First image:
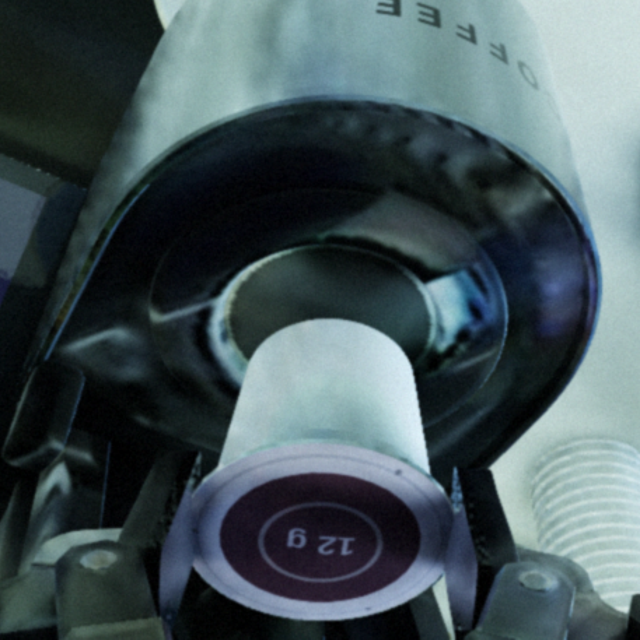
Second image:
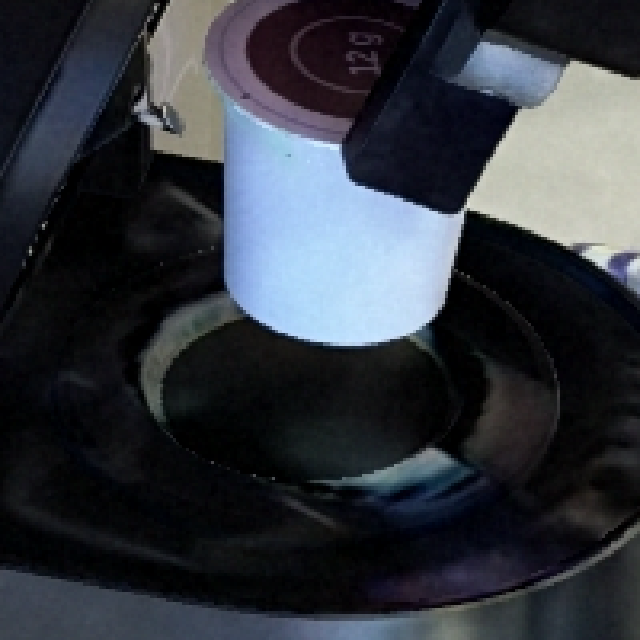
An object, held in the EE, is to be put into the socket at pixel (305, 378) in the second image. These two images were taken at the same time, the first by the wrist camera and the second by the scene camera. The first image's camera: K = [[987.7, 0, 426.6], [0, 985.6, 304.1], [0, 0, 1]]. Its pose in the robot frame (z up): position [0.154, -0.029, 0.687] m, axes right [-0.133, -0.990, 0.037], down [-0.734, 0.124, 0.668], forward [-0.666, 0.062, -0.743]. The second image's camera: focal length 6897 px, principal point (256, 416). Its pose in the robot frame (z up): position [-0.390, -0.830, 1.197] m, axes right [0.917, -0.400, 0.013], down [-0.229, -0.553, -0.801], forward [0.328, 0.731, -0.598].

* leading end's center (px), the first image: (330, 381)
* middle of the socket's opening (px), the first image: (329, 335)
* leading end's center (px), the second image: (334, 283)
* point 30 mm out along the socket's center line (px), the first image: (324, 431)
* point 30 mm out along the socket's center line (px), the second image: (308, 231)

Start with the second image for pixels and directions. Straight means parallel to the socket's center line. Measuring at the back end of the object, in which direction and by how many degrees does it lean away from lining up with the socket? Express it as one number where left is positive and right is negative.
-4°

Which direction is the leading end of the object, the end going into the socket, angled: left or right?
left
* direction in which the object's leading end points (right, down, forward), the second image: [-0.09, 0.81, 0.58]
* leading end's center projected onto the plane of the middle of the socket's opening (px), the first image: (333, 321)
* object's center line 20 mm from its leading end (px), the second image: (346, 183)

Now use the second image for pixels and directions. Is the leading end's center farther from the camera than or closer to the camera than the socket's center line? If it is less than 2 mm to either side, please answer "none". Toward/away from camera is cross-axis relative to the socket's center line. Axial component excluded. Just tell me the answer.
none
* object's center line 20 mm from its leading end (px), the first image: (327, 446)

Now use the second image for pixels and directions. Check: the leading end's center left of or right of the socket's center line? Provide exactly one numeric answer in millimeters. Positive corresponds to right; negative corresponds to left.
4.5

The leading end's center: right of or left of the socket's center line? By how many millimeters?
4.5 mm right
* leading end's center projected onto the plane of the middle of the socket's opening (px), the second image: (332, 378)
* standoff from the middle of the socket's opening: 19.4 mm
